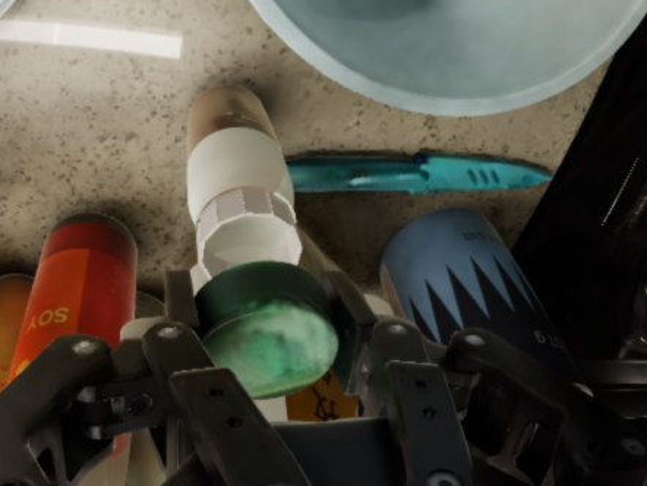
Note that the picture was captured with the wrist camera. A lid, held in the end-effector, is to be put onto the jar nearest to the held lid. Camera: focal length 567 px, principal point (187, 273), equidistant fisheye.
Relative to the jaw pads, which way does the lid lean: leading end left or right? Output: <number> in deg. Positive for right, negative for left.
0

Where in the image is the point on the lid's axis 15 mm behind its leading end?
(265, 352)

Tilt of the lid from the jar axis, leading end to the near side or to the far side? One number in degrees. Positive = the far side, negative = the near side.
-1

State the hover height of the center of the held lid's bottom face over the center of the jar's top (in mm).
34 mm

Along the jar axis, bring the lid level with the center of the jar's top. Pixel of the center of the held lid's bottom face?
(246, 239)

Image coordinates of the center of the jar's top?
(250, 254)

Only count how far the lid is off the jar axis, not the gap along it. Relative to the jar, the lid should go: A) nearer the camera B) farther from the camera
B

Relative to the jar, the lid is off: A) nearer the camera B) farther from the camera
A

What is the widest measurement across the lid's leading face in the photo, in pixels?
141 px

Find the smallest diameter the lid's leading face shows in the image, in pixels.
96 px

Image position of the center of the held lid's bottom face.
(258, 313)

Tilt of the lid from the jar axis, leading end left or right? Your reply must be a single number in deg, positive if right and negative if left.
-1

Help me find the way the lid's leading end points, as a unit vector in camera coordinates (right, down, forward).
[-0.04, -0.68, 0.73]
